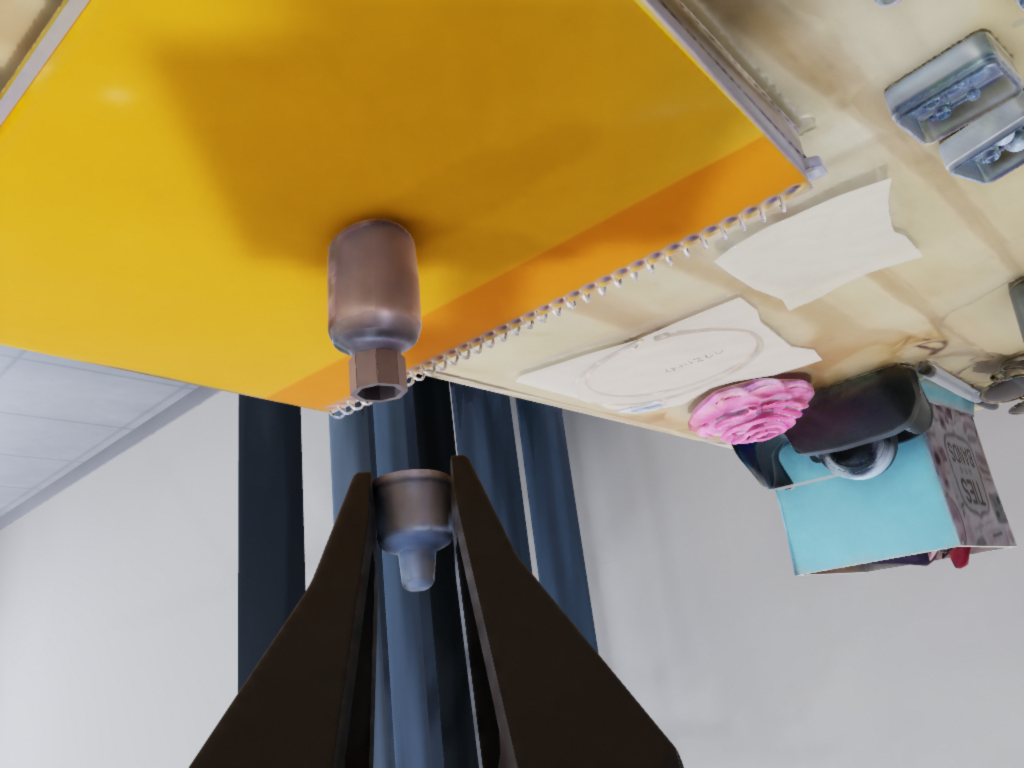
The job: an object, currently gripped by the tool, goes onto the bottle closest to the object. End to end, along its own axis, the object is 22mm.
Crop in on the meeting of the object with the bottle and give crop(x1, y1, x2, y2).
crop(180, 270, 590, 680)
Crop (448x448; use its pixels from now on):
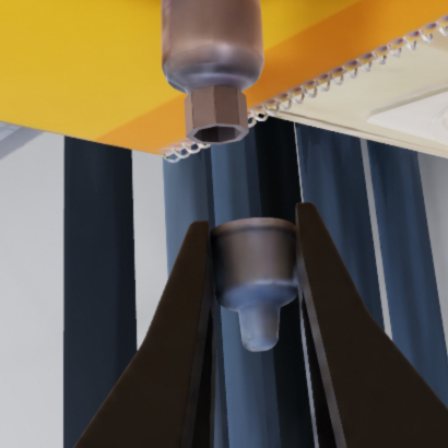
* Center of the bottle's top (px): (217,134)
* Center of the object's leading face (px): (252,233)
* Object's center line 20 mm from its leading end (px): (259,337)
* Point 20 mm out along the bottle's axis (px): (223,228)
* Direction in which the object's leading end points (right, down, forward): [-0.13, -0.88, 0.46]
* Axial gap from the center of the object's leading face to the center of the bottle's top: 23.0 mm
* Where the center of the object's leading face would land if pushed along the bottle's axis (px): (243,121)

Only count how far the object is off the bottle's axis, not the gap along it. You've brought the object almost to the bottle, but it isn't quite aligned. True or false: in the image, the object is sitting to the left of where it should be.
False

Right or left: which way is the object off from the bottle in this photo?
It's off to the right.

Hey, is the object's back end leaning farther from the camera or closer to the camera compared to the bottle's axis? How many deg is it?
Closer, 7°

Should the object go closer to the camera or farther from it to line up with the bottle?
Farther

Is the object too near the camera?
Yes
